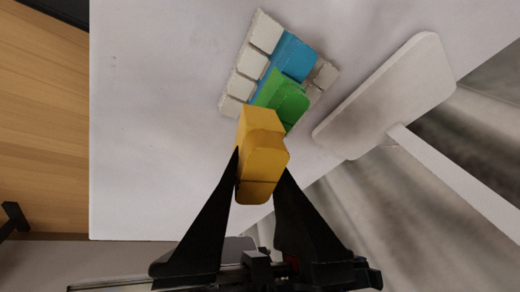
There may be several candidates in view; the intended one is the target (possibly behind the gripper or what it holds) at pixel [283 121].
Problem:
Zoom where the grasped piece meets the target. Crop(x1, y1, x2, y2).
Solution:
crop(170, 60, 370, 260)
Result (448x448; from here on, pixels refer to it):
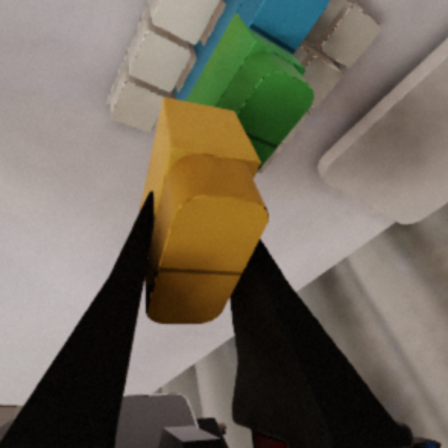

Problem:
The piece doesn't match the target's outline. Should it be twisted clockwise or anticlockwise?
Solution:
clockwise

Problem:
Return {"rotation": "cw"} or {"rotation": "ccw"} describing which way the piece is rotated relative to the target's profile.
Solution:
{"rotation": "ccw"}

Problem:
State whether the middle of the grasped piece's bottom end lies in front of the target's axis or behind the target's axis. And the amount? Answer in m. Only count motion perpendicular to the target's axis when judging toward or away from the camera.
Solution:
0.001 m behind

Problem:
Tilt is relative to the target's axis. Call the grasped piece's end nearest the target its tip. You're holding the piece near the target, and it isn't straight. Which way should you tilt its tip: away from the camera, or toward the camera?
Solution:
toward
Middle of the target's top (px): (254, 137)
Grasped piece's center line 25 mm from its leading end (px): (189, 204)
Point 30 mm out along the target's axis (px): (275, 183)
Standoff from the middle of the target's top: 0.003 m
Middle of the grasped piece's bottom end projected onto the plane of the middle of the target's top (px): (181, 163)
